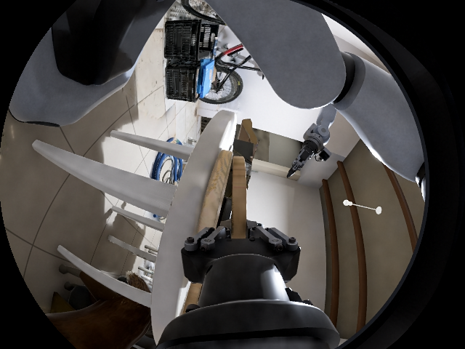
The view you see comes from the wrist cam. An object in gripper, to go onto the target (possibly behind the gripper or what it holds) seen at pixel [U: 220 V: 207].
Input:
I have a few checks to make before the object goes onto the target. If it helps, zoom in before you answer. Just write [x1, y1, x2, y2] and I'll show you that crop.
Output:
[150, 100, 350, 300]
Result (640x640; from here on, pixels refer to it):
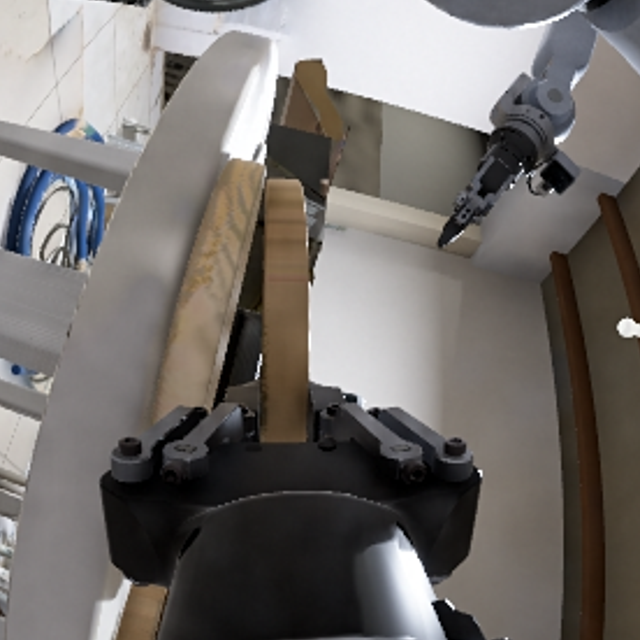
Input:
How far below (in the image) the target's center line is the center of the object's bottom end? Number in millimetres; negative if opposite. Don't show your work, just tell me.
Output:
1
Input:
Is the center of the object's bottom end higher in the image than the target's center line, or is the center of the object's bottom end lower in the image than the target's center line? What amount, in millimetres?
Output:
Lower, 1 mm
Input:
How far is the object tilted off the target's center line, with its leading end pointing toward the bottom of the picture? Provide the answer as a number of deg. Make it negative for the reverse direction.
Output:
11.9
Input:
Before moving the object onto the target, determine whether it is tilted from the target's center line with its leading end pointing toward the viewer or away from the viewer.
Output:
Away
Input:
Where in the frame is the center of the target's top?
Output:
[225, 343]
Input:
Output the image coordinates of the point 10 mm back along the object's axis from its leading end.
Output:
[279, 354]
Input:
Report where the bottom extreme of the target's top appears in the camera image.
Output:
[185, 511]
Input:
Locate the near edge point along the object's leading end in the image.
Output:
[261, 358]
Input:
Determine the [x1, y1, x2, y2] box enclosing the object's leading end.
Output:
[258, 180, 265, 530]
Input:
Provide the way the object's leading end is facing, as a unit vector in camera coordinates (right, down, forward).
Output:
[-1.00, -0.02, 0.01]
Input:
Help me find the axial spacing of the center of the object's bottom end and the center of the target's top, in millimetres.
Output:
23 mm
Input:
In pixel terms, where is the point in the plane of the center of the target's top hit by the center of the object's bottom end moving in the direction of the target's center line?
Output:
[224, 345]
